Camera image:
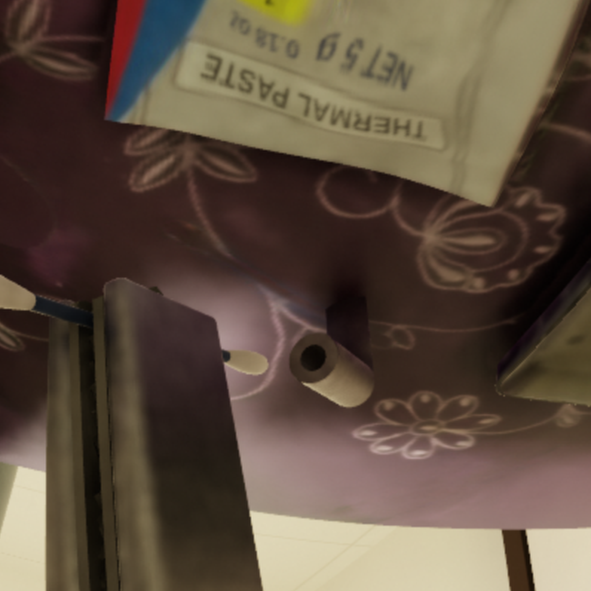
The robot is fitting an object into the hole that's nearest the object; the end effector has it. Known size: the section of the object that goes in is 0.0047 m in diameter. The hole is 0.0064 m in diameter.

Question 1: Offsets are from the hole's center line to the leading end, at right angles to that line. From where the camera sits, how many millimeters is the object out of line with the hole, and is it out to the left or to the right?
4.5 mm, to the left

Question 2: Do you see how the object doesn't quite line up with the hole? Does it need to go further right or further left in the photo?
It needs to go further right.

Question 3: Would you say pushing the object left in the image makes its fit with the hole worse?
Yes

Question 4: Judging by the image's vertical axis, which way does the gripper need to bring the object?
Up

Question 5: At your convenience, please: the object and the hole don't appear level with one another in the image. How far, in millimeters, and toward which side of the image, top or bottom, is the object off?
Toward the bottom, 5.6 mm

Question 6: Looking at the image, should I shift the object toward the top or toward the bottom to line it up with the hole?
Shift it toward the top of the image.

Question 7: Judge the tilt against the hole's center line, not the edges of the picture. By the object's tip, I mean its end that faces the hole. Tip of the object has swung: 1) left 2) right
2

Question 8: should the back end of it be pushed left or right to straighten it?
right

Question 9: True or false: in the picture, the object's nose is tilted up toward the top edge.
True

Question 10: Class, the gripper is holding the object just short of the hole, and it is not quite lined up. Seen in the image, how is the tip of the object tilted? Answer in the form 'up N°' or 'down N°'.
up 8.4°

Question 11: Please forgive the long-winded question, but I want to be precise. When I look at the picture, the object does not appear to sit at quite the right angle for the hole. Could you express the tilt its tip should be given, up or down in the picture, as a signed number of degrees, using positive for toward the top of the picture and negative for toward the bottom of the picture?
-8.4°
